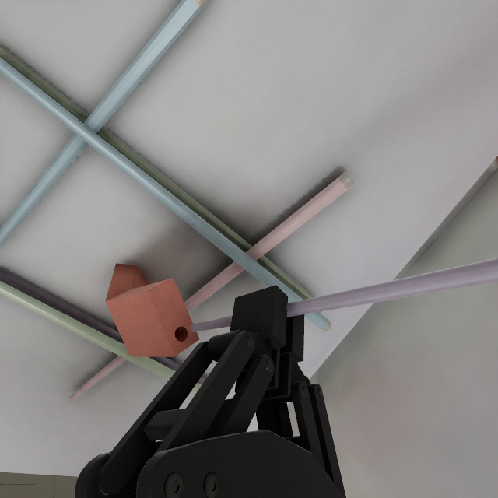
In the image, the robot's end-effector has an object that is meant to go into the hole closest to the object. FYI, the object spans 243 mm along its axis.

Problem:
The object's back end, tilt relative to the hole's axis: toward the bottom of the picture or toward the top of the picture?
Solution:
up
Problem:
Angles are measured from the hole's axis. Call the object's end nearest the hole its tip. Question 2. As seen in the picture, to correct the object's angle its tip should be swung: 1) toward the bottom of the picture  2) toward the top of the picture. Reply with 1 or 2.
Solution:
2
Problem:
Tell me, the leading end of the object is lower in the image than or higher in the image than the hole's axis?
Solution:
higher
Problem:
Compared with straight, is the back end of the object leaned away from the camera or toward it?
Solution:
Away from the camera
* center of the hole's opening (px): [181, 334]
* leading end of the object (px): [191, 328]
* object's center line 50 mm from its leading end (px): [291, 309]
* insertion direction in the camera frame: [-0.68, 0.20, 0.70]
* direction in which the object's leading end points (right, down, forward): [-0.79, 0.25, 0.56]
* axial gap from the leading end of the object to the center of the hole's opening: 8 mm
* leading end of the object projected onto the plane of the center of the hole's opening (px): [181, 329]
